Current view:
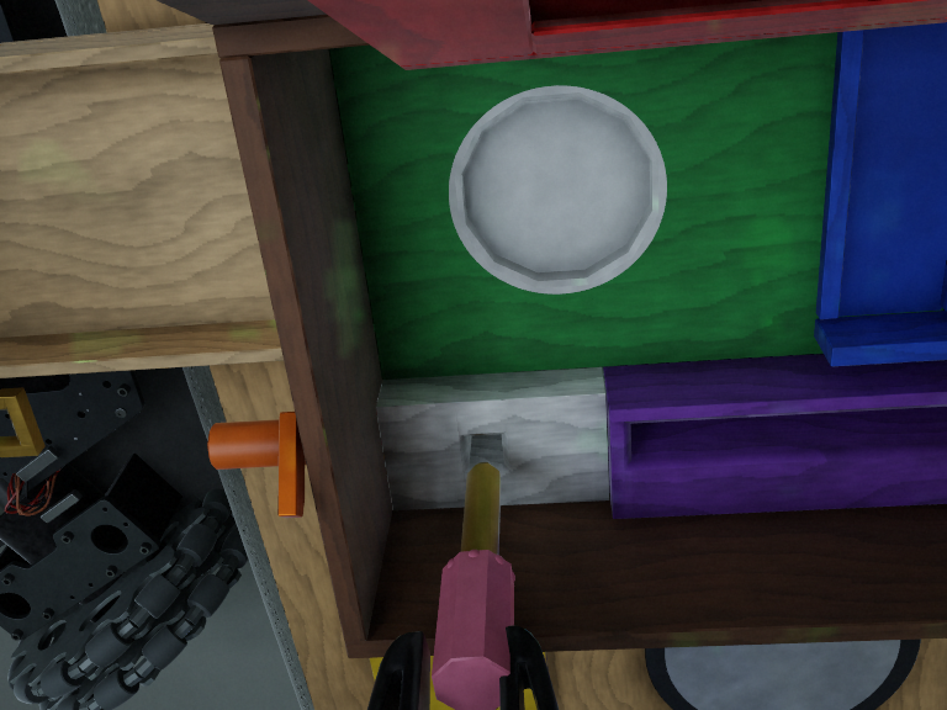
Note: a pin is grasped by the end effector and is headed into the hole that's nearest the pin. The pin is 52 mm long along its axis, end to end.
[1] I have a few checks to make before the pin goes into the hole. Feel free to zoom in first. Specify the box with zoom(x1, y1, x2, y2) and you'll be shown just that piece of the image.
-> zoom(370, 360, 590, 580)
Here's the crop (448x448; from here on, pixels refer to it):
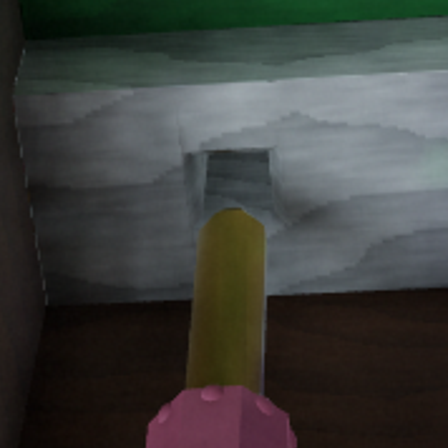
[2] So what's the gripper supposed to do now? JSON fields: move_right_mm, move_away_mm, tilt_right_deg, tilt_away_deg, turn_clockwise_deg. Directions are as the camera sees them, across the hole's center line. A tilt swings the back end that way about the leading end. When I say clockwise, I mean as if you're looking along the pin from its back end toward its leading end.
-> {"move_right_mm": -0.1, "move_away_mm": 2.3, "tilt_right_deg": 0, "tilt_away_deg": -1, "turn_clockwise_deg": 0}
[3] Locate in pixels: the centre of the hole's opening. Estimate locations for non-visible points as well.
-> (234, 189)
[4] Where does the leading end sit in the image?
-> (234, 220)
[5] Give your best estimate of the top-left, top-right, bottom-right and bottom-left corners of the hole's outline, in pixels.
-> (187, 156), (274, 151), (281, 222), (196, 227)
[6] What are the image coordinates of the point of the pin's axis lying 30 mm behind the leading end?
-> (221, 445)
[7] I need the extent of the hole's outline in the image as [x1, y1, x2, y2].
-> [187, 151, 281, 227]
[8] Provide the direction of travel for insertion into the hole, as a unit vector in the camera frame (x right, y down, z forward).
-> [0.05, -0.48, 0.88]
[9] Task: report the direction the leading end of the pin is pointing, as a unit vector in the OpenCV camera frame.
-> [0.04, -0.49, 0.87]
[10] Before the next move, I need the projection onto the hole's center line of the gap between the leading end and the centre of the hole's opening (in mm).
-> 8.3 mm
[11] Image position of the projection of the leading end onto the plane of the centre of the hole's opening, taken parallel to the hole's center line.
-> (237, 170)
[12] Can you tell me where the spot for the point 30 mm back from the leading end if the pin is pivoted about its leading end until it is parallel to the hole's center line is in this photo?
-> (218, 441)
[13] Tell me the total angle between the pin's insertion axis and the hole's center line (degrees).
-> 1°
